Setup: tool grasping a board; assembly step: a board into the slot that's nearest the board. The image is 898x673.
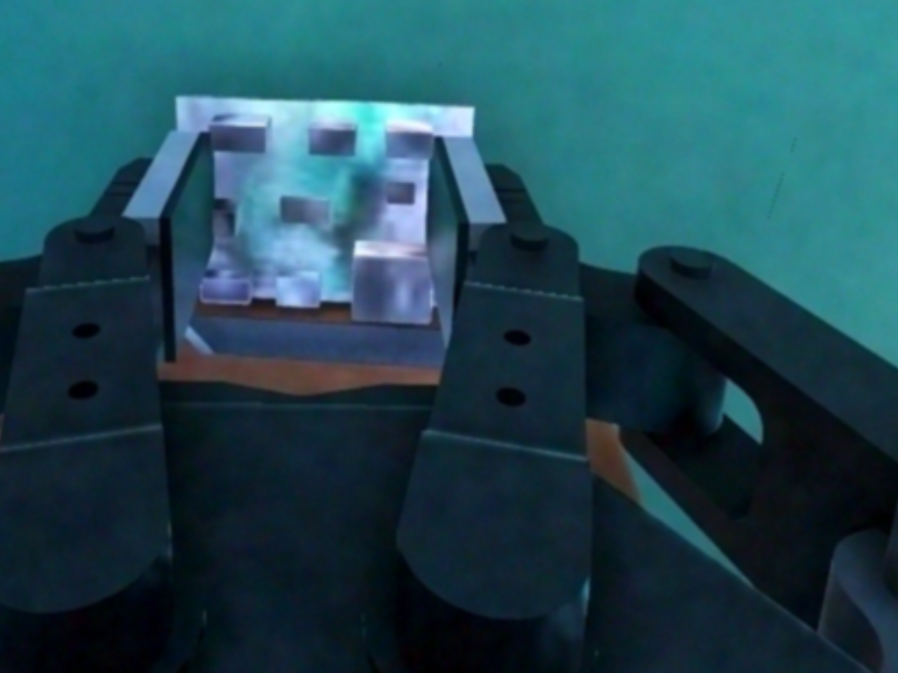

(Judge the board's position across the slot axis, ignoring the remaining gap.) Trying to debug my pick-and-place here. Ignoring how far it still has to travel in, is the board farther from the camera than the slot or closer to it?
Farther
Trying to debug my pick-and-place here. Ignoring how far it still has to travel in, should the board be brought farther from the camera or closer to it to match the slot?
Closer
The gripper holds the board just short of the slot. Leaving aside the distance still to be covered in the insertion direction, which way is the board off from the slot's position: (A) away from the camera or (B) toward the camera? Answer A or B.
A
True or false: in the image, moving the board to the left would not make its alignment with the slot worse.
False
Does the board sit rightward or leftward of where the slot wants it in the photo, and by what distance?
Leftward, 3.8 mm
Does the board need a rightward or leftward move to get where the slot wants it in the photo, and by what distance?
Rightward, 3.8 mm
